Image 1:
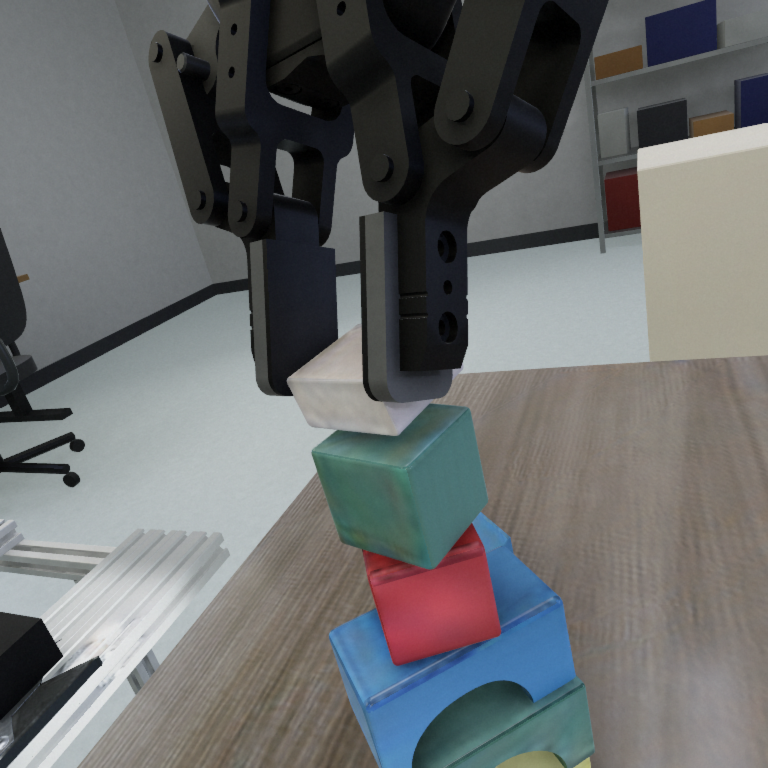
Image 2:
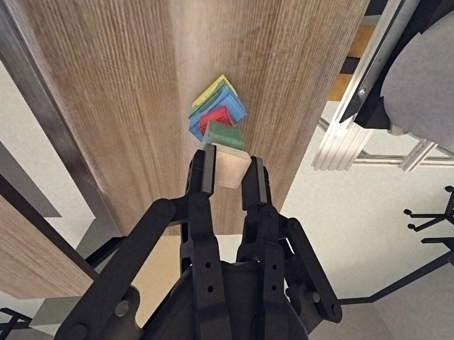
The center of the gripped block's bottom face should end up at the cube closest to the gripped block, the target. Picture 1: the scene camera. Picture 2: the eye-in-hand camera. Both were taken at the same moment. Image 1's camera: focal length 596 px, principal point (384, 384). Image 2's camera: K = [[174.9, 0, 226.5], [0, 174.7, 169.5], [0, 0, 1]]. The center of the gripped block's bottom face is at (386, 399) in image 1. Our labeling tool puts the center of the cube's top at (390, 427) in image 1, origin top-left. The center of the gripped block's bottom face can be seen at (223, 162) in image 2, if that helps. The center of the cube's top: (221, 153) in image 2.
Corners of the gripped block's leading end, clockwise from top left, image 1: (308, 428), (375, 369), (466, 369), (400, 438)
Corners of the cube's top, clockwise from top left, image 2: (208, 132), (245, 143), (232, 170), (199, 162)
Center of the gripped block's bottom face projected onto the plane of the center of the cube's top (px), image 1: (391, 417)
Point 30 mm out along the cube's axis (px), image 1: (360, 311)
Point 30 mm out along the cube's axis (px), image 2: (223, 176)
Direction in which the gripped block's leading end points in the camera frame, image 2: [-0.19, -0.54, 0.82]
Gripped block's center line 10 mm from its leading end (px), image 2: (225, 168)
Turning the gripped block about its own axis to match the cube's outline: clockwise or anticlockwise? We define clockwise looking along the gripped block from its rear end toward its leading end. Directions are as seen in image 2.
Anticlockwise
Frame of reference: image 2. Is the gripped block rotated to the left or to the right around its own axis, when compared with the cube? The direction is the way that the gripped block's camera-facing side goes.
Right
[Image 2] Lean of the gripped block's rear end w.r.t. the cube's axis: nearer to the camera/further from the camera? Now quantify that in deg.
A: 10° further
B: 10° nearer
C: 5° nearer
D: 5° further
C
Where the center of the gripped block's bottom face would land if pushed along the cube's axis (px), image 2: (223, 158)
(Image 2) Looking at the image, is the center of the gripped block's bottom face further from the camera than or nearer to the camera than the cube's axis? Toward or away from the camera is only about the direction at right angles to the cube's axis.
Further
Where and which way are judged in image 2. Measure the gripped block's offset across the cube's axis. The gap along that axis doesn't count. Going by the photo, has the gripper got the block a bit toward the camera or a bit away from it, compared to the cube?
A bit away from the camera, 6 mm.
